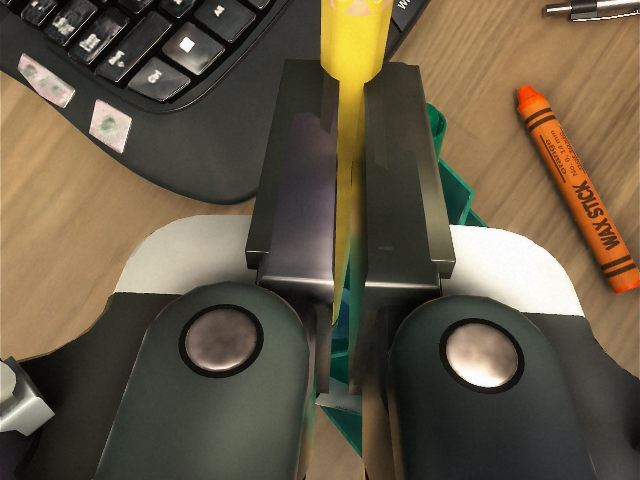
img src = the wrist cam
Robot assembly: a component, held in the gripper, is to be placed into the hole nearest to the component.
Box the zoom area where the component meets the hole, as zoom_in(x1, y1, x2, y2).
zoom_in(310, 280, 420, 390)
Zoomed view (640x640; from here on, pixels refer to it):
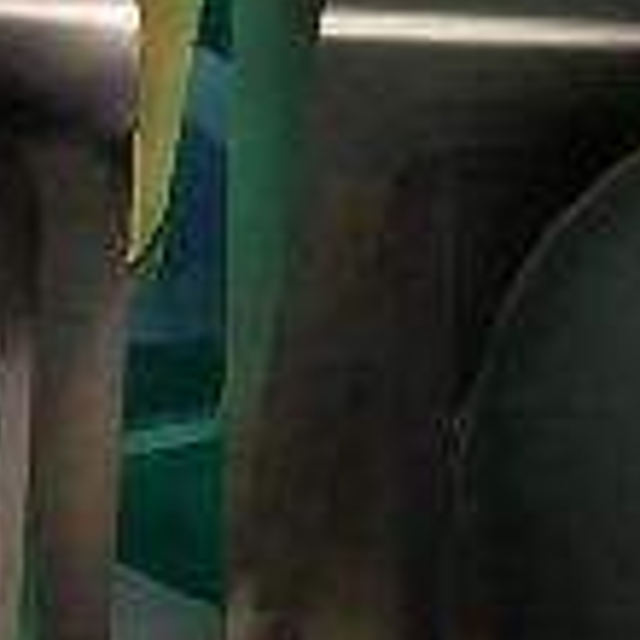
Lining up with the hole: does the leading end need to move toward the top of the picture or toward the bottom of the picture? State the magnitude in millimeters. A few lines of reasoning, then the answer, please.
Leading end at (98, 258), hole at (156, 192)
Gap along the axis ≈ 53.1 mm
Pushed straight in, it lands at (198, 267)
Its miss has a component of 75.6 px toward the bottom of the picture
Scale that way ≈ 12.52 px/mm
Offset = 75.6 / 12.52 = 6.0 mm
So: 6.0 mm up
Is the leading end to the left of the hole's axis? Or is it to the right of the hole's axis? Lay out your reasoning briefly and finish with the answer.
Leading end at (98, 258), hole at (156, 192)
Gap along the axis ≈ 53.1 mm
Pushed straight in, it lands at (198, 267)
Its miss has a component of 41.7 px right
Scale that way ≈ 12.3 px/mm
Offset = 41.7 / 12.3 = 3.4 mm
So: Right
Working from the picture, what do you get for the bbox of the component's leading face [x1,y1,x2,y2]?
[36, 197, 159, 319]
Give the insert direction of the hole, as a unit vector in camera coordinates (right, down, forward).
[0.16, 0.16, 0.97]
